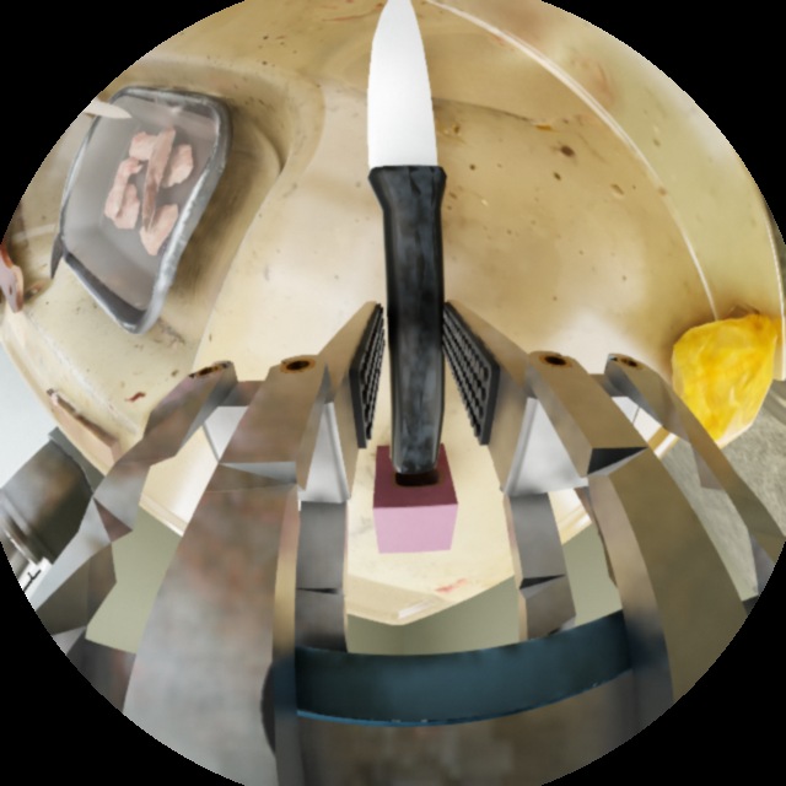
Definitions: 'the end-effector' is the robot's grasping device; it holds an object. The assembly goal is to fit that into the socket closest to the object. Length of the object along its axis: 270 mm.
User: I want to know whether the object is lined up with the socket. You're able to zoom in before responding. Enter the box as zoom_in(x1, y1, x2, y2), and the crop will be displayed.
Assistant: zoom_in(310, 260, 560, 510)
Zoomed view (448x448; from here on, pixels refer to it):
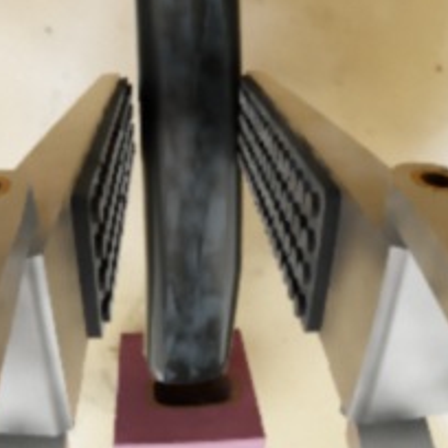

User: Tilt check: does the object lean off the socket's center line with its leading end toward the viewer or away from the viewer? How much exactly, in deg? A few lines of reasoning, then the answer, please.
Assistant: If it were straight, the object would be seen about 48° from end-on
It's seen about 47° from end-on
Its rear end leans 48 - 47 = 1° toward the viewer, so its leading end points away from the viewer
Answer: away, 1 degree

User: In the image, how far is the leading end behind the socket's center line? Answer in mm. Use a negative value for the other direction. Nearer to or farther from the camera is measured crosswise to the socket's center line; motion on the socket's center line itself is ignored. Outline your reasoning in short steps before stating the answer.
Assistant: Leading end at (187, 374), socket at (193, 389)
Gap along the axis ≈ 10.3 mm
Pushed straight in, it lands at (186, 398)
Its miss has a component of 8.9 px toward the viewer
Scale that way ≈ 2.11 px/mm
Offset = 8.9 / 2.11 = 4.2 mm
Answer: -4.2

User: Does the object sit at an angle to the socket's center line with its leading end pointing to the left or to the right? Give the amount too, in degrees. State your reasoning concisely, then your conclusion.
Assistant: Leading end at (187, 374)
50 mm back along its center line: (187, 231)
If it were straight, that would be at (186, 229)
The difference has a component of 1.0 px to the right
At about 3.85 px/mm, that's 1.0 / 3.85 = 0.3 mm
Its rear end leans asin(0.3 / 50) = 0° that way
Answer: 0 degrees
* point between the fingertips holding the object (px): (184, 116)
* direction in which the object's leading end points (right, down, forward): [0.04, 0.88, 0.47]
